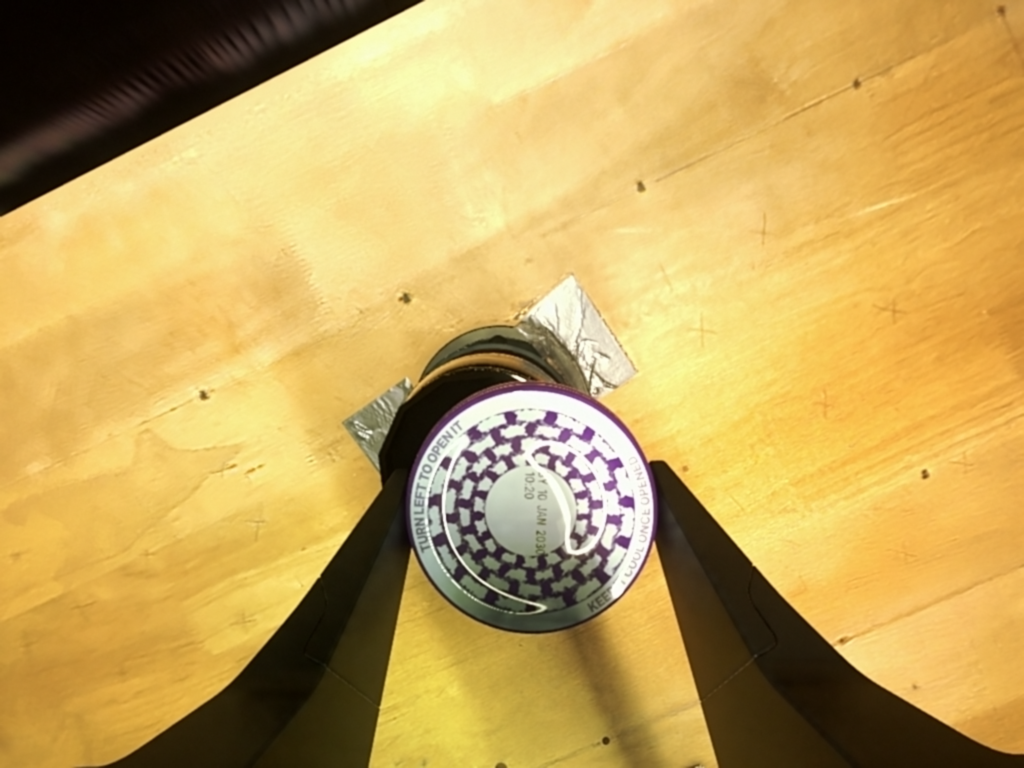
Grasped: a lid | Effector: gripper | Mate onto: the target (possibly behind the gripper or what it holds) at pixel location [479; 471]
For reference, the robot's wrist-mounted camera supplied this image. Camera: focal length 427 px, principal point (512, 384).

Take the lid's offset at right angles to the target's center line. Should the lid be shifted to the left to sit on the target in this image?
Yes
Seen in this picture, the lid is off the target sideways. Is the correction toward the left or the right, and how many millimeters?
Toward the left, 15.6 mm
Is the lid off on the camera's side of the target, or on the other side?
the other side
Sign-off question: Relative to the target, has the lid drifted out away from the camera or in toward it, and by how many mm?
Out away from the camera, 4.6 mm
